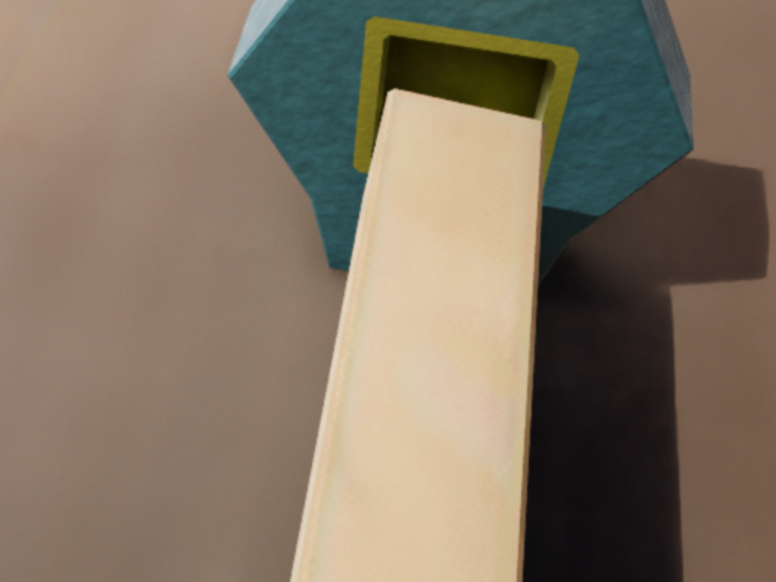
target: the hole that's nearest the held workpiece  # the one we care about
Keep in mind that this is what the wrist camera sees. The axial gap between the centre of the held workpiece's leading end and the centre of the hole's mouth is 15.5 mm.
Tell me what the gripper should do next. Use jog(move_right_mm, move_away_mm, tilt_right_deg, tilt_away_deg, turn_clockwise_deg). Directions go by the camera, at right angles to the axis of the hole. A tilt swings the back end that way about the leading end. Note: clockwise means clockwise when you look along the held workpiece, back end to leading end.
jog(0.2, 0.3, -1, 0, -5)
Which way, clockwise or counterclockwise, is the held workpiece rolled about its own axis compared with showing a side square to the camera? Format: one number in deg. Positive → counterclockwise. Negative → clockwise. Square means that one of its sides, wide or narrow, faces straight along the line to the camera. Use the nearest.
-7
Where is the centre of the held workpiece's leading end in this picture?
[451, 160]
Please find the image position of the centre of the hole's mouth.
[458, 114]
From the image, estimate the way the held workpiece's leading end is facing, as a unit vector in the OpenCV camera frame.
[0.13, -0.76, 0.64]
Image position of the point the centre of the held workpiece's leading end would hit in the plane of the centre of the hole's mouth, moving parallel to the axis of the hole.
[457, 112]
